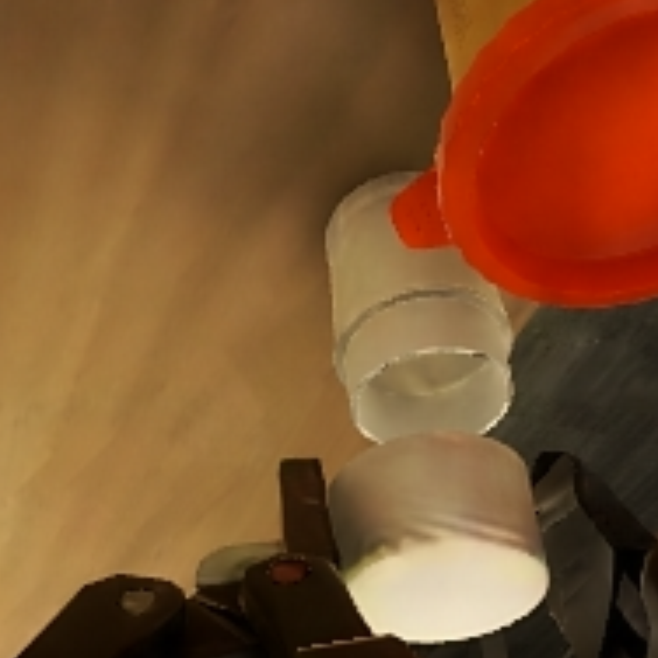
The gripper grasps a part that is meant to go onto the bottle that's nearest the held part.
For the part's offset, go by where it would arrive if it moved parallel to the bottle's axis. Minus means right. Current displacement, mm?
3.4 mm
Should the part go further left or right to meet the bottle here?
right
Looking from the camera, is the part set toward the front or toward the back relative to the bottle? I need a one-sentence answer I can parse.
It is set toward the front.
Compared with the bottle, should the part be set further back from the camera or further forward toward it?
Further back
